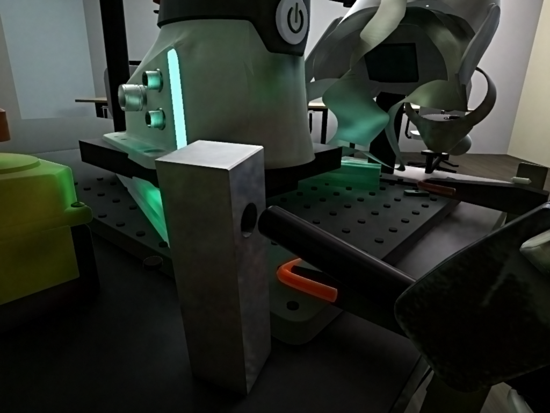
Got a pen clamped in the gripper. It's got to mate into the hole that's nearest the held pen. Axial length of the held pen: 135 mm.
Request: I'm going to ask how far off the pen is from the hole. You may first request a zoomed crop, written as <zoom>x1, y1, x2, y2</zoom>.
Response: <zoom>220, 130, 390, 300</zoom>
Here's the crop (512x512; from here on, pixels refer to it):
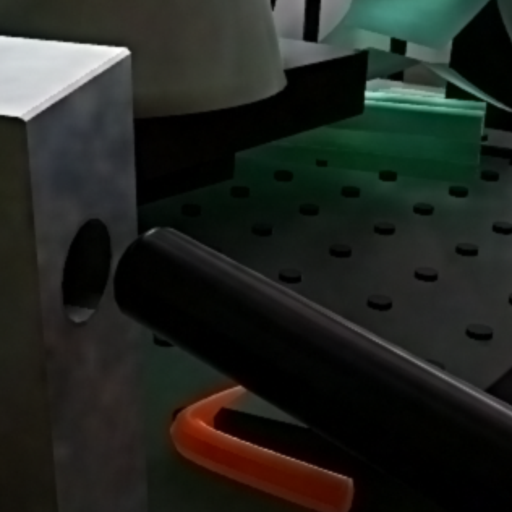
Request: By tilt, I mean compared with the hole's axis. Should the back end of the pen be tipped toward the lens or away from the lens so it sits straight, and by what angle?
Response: Away from the lens, 15°
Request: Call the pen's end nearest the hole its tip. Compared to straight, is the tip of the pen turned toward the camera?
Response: No
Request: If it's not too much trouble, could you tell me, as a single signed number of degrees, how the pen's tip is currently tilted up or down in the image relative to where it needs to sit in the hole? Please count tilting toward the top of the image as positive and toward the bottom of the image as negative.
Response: +16°
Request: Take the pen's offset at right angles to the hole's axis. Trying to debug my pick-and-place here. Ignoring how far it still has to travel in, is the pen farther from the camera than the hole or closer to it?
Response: Farther
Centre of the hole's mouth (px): (87, 270)
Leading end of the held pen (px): (139, 267)
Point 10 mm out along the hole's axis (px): (173, 285)
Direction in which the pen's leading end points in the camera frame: [-0.73, -0.38, 0.57]
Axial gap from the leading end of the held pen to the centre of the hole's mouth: 5 mm
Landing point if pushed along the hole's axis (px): (97, 259)
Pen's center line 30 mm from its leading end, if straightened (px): (417, 315)
